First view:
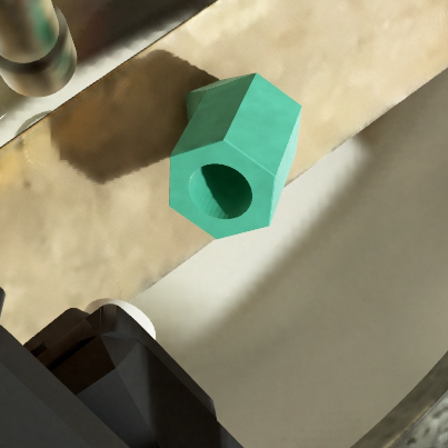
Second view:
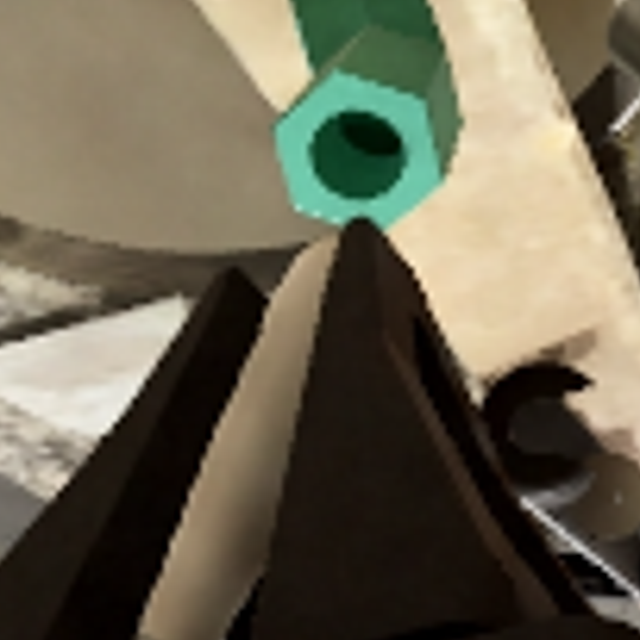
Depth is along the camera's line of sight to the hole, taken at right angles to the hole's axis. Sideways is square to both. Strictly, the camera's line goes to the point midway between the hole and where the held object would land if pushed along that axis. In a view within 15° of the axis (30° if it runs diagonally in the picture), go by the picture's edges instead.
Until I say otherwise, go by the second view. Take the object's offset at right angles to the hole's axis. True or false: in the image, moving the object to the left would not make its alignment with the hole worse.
True
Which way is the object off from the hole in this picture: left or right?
right
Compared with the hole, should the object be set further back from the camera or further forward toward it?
Further back
